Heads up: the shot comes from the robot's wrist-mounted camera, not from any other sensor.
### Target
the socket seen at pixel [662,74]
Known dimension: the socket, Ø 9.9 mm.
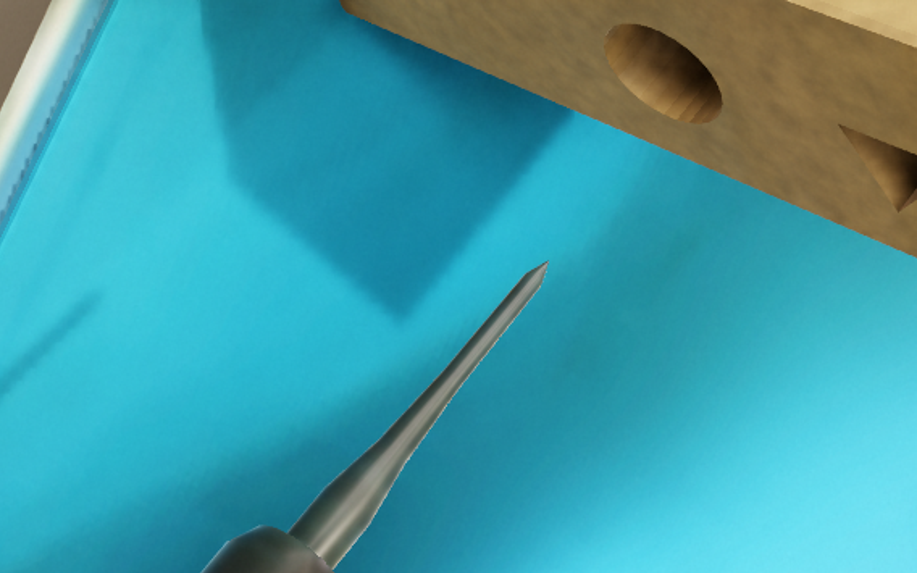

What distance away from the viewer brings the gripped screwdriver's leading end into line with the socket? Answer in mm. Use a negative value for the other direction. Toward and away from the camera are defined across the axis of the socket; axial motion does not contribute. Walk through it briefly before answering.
Leading end at (548, 260), socket at (662, 74)
Gap along the axis ≈ 19.8 mm
Pushed straight in, it lands at (727, 38)
Its miss has a component of 68.3 px toward the viewer
Scale that way ≈ 7.42 px/mm
Offset = 68.3 / 7.42 = 9.2 mm
Answer: 9.2
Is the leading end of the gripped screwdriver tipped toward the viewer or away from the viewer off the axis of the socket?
away
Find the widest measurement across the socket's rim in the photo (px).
139 px
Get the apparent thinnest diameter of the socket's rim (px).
68 px
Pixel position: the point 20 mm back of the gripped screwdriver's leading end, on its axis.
(369, 479)
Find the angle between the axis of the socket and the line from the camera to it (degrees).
62 degrees
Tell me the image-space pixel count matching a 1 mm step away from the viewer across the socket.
6.9
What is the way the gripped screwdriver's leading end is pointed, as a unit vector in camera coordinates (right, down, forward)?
[0.62, -0.72, 0.31]
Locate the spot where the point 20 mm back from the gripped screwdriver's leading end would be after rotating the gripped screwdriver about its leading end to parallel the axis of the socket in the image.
(360, 495)
